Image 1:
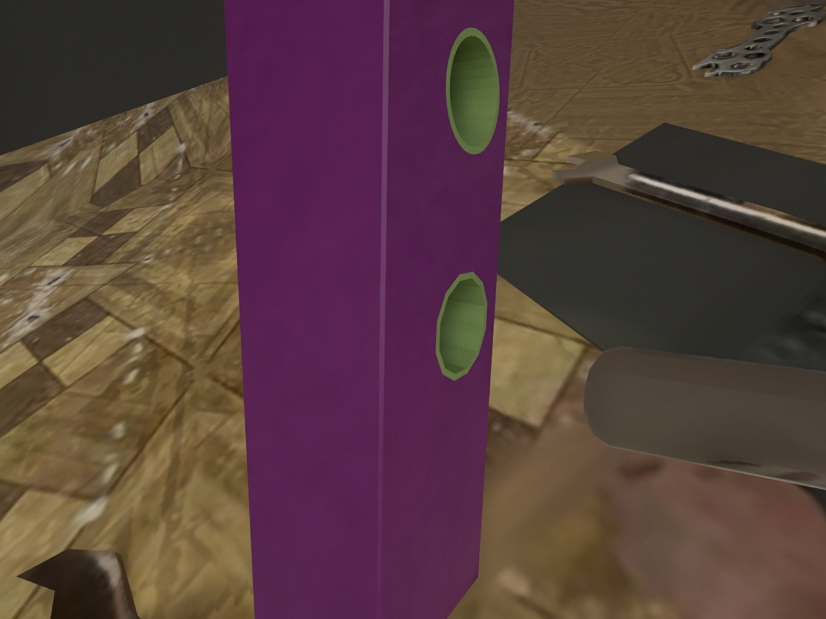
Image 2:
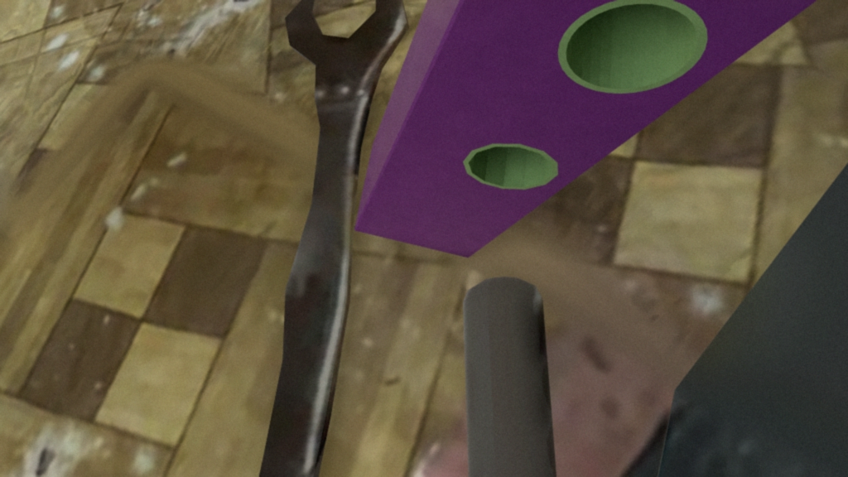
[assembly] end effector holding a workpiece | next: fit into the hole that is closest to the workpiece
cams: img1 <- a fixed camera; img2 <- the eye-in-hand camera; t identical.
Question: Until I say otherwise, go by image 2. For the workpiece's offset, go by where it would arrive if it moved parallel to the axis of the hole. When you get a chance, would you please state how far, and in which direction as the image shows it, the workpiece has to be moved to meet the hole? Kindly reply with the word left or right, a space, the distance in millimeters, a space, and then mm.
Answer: left 1.0 mm

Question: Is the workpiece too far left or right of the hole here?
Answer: right

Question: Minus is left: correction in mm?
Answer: -1.0 mm

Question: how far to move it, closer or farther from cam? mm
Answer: closer, 11.5 mm

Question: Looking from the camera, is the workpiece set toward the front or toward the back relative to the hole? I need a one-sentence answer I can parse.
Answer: It is set toward the back.

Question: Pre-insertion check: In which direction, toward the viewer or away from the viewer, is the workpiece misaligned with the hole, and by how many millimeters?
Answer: Away from the viewer, 11.5 mm

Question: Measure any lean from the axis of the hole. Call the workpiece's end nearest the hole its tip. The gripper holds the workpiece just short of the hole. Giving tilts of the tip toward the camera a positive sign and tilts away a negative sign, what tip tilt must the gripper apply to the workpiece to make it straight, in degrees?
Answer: -4°

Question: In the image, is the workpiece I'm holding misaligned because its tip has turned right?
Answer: No
